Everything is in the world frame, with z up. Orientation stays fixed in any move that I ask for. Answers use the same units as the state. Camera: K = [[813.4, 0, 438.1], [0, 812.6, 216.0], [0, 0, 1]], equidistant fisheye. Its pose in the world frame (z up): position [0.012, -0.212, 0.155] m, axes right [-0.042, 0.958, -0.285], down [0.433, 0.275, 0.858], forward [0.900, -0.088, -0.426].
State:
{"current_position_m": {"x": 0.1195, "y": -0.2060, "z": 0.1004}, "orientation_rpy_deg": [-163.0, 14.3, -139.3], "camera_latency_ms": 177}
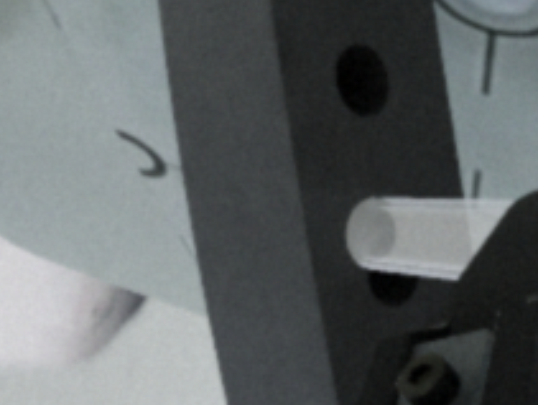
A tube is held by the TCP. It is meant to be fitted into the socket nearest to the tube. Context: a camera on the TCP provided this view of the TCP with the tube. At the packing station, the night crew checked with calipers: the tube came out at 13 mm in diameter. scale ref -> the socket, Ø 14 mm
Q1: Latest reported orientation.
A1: [-163.0, 14.3, -139.3]
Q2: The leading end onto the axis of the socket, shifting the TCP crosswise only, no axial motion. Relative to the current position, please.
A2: {"x": 0.0069, "y": 0.0057, "z": 0.0027}
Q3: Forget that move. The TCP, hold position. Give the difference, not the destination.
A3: {"x": 0.0000, "y": 0.0000, "z": 0.0000}
